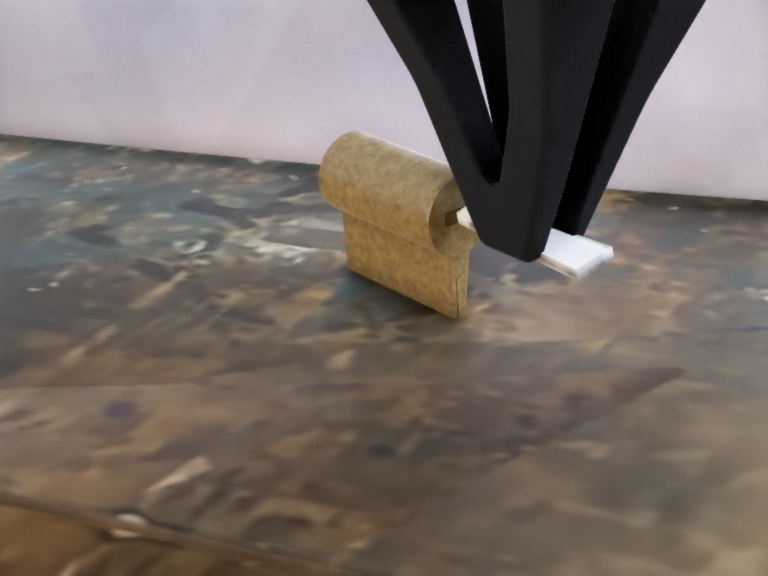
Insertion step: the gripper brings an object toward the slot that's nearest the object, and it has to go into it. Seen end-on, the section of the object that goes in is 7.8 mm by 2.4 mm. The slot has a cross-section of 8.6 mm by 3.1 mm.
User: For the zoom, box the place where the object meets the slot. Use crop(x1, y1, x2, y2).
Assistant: crop(410, 170, 510, 270)
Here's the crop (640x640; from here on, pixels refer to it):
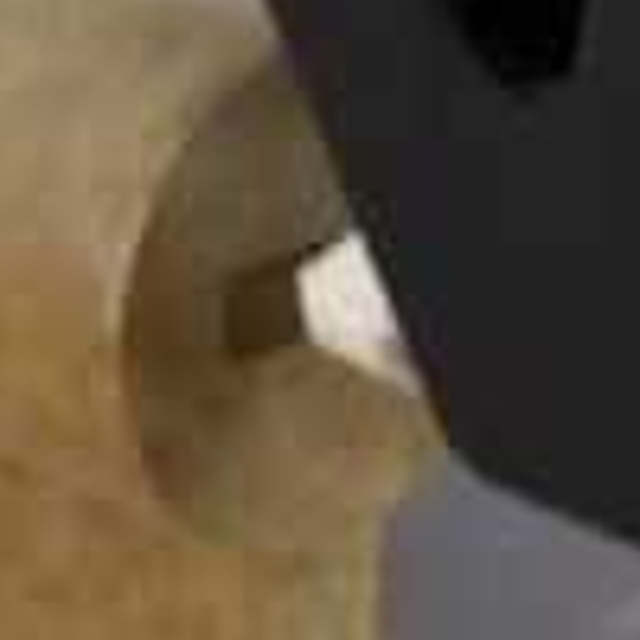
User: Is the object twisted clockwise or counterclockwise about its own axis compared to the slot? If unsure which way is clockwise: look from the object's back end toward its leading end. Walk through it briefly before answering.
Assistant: Across its leading end, its midline runs from x=344, y=223 to x=358, y=291
Matched to the slot, that would run from x=350, y=220 to x=352, y=294
So it's rolled about 12° counterclockwise
Answer: Counterclockwise
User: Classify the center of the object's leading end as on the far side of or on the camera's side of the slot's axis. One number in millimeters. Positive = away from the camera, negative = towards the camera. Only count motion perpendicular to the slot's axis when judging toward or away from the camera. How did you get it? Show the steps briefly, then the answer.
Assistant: Leading end at x=351, y=257, slot at x=326, y=287
Gap along the axis ≈ 1.7 mm
Pushed straight in, it lands at x=313, y=242
Its miss has a component of 28.9 px towards the camera
Scale that way ≈ 22.76 px/mm
Offset = 28.9 / 22.76 = 1.3 mm
Answer: -1.3
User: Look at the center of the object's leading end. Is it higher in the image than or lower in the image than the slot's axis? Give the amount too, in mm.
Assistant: Higher, 1.1 mm
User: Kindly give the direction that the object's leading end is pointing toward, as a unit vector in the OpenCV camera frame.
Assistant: [-0.58, -0.29, 0.76]
